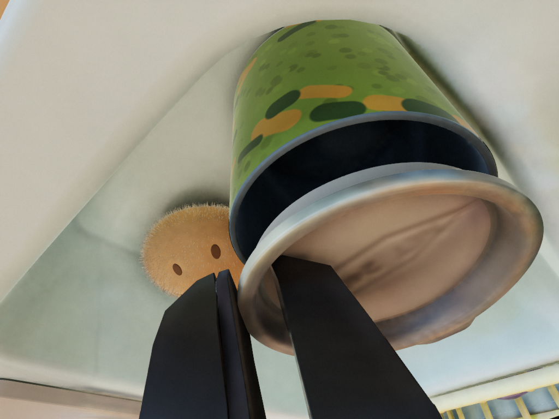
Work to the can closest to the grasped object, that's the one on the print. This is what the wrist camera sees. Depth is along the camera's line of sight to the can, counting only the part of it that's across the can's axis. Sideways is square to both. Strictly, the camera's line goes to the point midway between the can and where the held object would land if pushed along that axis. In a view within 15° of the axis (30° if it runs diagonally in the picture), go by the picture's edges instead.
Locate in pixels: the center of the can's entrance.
[359, 229]

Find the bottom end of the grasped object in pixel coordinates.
[372, 262]

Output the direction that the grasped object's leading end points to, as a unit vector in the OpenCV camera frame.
[-0.14, -0.69, 0.71]

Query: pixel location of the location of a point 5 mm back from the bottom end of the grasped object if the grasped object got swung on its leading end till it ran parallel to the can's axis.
[378, 280]

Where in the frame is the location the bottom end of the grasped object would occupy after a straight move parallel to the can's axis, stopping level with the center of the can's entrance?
[365, 239]

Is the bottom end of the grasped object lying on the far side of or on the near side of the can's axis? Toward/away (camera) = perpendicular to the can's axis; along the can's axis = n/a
far side

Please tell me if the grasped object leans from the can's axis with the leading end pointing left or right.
left

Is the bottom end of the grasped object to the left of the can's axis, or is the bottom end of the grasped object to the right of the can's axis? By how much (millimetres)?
0.5 mm right

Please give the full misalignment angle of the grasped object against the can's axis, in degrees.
4

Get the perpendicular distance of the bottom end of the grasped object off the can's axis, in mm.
4.7
